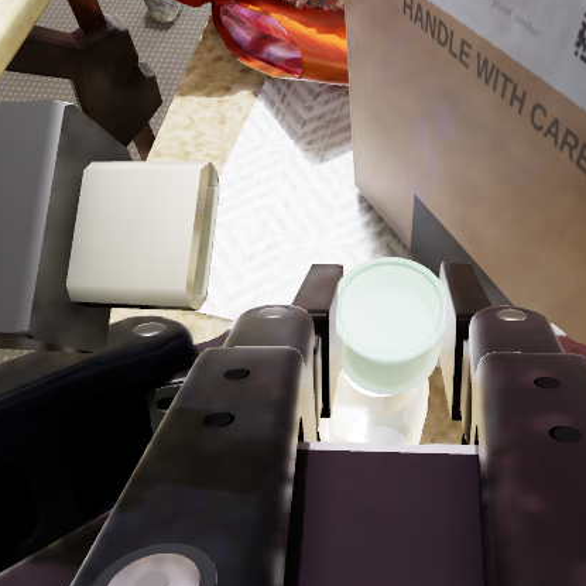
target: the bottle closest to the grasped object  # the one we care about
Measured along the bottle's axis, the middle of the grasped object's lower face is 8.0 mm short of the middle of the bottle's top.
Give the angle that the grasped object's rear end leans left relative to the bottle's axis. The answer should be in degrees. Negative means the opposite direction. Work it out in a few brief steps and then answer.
Bottom at (387, 347)
20 mm back along its center line: (389, 307)
If it were straight, that would be at (390, 302)
The difference has a component of 0.2 px left
At about 4.85 px/mm, that's 0.2 / 4.85 = 0.0 mm
Its rear end leans asin(0.0 / 20) = 0° that way
Answer: 0
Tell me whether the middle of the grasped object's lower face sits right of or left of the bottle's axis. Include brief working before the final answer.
Bottom at (387, 347), bottle at (379, 362)
Gap along the axis ≈ 8.0 mm
Pushed straight on, it lands at (387, 362)
Its miss has a component of 7.8 px right
Scale that way ≈ 3.94 px/mm
Offset = 7.8 / 3.94 = 2.0 mm
Answer: right
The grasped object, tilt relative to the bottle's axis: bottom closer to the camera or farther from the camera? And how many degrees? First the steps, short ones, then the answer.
Bottom at (387, 347)
20 mm back along its center line: (389, 307)
If it were straight, that would be at (390, 302)
The difference has a component of 5.0 px closer to the camera
At about 4.1 px/mm, that's 5.0 / 4.1 = 1.2 mm
Its rear end leans asin(1.2 / 20) = 3° that way, so its bottom points farther from the camera
Answer: 3° farther
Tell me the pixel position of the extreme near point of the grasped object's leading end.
(386, 395)
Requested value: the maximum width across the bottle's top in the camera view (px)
76
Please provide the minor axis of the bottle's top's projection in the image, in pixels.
67
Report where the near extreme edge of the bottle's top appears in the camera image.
(378, 397)
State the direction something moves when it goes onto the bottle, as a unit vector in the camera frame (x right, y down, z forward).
[0.04, 0.45, 0.89]
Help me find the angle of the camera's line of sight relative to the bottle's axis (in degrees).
26
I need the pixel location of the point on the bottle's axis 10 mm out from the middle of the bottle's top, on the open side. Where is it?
(379, 344)
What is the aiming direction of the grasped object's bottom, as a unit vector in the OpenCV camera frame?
[0.04, 0.40, 0.92]
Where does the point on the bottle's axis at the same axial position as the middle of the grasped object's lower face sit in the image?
(379, 348)
